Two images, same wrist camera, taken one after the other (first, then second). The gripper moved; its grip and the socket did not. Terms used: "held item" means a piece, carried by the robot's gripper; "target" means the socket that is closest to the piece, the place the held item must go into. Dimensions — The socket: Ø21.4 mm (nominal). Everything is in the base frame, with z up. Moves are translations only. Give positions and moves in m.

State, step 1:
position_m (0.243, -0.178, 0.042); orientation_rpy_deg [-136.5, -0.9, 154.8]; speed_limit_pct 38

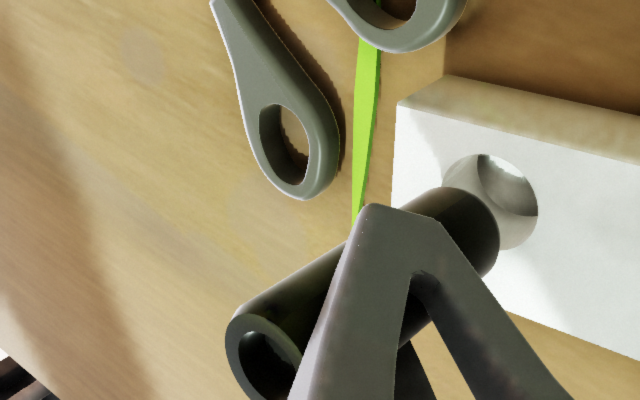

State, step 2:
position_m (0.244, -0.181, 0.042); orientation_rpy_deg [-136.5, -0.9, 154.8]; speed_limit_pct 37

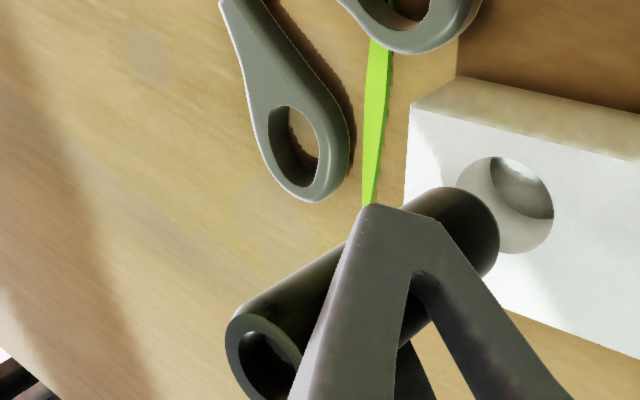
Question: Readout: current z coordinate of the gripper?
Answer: 0.042
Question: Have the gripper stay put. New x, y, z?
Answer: (0.244, -0.181, 0.042)
